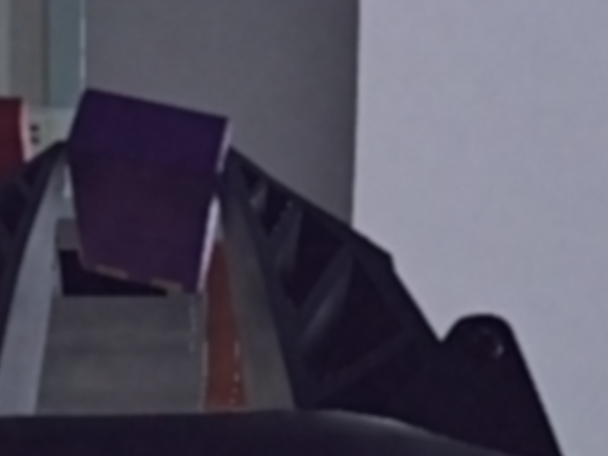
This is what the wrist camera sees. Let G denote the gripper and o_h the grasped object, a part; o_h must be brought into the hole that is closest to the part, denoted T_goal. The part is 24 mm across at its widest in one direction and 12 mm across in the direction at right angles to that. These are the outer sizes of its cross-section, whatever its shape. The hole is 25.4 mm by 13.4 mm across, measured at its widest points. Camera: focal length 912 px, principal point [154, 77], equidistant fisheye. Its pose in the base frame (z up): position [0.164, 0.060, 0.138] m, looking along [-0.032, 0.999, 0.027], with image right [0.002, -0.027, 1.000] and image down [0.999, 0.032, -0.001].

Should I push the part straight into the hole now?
Not yet. Tilt the part's back end 12 degrees further from the camera, pivoting on its leading end. Twist it 15 degrees anticlockwise, as seen from its back end. Shift the part 7.5 mm to the left and 11.7 mm further from the camera. Then guide it straight in.
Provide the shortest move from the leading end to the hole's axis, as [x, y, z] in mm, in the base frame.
[-8.2, 8.3, -7.6]
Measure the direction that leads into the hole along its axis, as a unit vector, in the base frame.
[0.71, 0.70, 0.00]
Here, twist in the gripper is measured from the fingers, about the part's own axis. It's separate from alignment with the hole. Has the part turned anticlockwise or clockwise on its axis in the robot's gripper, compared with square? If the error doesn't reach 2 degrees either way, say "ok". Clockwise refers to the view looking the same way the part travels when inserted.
clockwise
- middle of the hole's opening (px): [111, 272]
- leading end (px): [146, 257]
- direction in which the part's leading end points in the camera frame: [-0.01, 0.57, 0.82]
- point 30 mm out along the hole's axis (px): [108, 187]
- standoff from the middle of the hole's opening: 22.1 mm
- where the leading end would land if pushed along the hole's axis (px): [145, 315]
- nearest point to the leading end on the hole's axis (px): [109, 211]
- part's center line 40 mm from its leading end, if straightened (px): [149, 116]
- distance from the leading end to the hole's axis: 13.9 mm
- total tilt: 12 degrees
